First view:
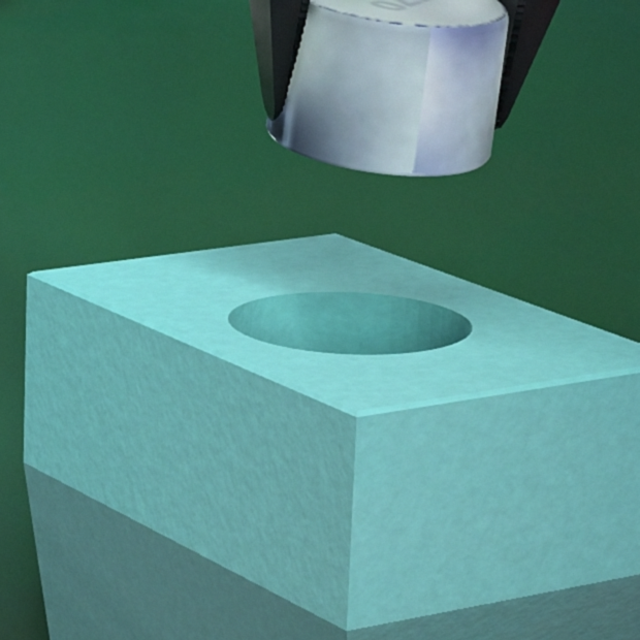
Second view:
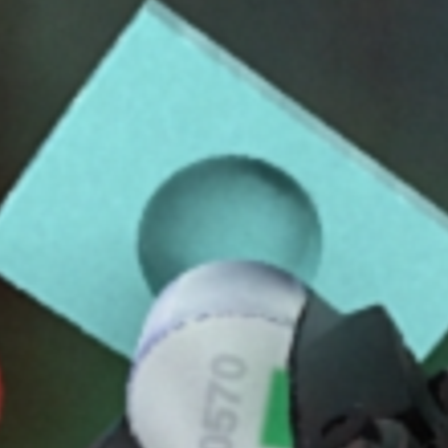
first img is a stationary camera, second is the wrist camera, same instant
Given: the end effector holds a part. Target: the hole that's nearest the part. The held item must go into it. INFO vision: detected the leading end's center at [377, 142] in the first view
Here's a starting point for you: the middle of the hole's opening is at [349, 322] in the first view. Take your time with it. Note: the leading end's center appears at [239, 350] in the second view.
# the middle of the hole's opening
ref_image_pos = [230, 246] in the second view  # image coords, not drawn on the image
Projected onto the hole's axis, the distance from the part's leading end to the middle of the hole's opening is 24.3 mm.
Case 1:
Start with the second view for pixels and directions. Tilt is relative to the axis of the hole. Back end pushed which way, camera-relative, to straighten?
Away from the camera.

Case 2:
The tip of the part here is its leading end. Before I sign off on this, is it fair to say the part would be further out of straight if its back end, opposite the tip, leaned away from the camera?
No

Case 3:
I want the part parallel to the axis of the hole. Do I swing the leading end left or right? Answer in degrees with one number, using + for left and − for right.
6

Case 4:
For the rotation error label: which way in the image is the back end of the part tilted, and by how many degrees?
Left, 6°

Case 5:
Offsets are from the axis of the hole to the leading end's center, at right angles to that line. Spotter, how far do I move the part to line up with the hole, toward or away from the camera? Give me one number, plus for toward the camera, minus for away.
+9.3 mm

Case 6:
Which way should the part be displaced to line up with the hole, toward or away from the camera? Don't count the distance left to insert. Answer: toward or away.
toward

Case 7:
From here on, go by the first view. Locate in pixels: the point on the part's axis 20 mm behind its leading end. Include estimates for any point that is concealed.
[397, 6]

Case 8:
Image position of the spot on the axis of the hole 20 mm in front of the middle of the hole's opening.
[356, 185]

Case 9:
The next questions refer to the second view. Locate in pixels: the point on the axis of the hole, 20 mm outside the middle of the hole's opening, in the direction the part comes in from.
[237, 287]

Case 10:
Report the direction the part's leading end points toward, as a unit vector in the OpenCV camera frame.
[-0.05, -0.18, 0.98]

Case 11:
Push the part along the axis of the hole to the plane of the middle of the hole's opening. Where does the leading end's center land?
[230, 292]

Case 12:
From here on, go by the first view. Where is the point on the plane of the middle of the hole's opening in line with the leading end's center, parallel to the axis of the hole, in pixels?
[369, 307]

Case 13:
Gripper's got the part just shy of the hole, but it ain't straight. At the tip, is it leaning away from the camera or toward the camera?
Away

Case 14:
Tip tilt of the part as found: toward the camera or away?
As found, the tip is tilted 4° away from the camera.
